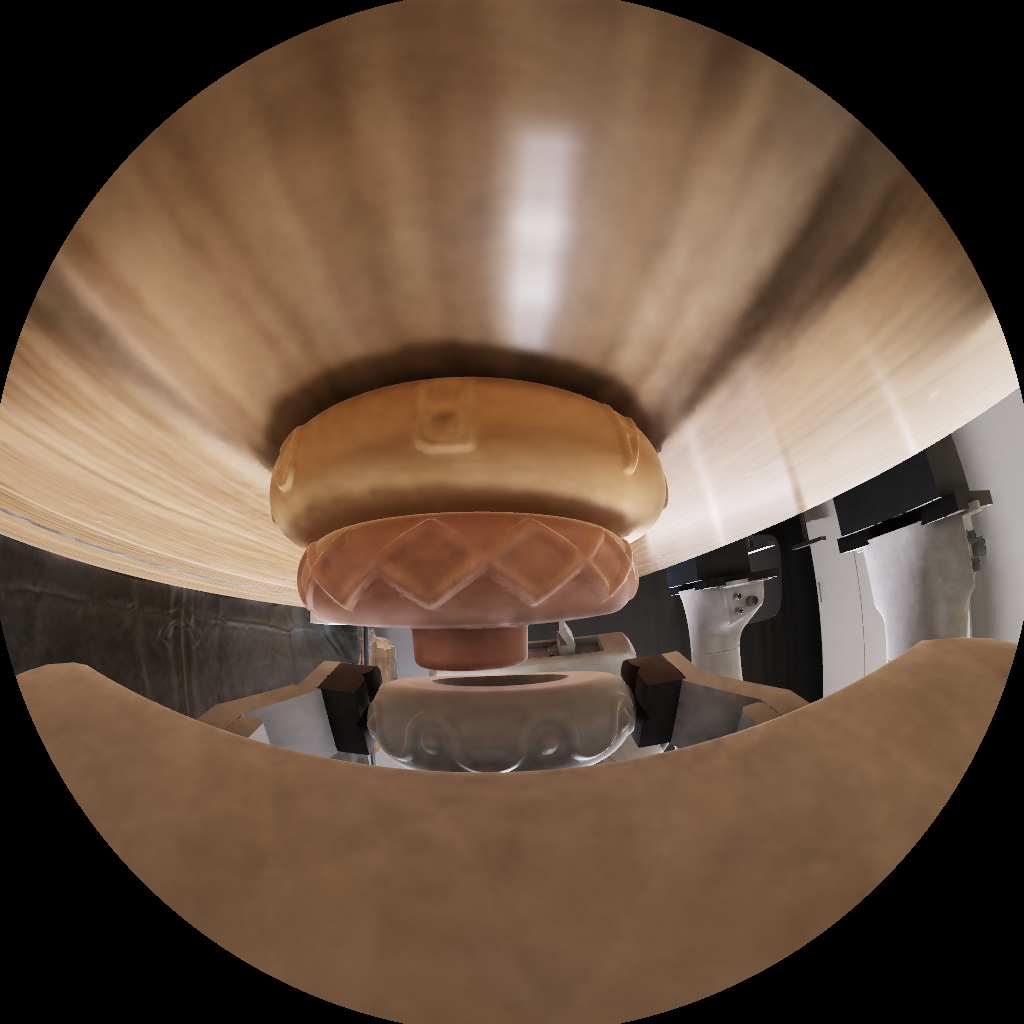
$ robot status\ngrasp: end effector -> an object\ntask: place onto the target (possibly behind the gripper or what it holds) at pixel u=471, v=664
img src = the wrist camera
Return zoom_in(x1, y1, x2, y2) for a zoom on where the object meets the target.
zoom_in(310, 530, 720, 940)
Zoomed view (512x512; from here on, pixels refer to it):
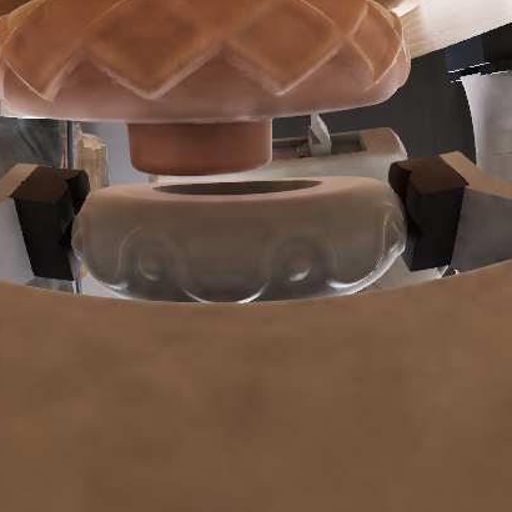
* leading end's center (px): [237, 187]
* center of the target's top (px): [202, 167]
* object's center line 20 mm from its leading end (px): [242, 285]
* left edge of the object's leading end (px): [94, 186]
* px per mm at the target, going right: 5.5
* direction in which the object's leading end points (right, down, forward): [-0.05, -0.93, 0.38]
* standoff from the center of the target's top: 4.4 mm
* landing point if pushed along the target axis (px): [236, 164]

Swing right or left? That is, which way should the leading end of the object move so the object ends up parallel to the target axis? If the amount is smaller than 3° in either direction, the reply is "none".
none

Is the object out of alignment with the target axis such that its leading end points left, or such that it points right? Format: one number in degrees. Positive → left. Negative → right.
-1

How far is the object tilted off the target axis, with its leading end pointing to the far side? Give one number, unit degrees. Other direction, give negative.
+5

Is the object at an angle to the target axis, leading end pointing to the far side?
yes

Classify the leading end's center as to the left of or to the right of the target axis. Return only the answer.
right

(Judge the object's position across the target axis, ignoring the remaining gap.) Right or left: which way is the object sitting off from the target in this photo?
right
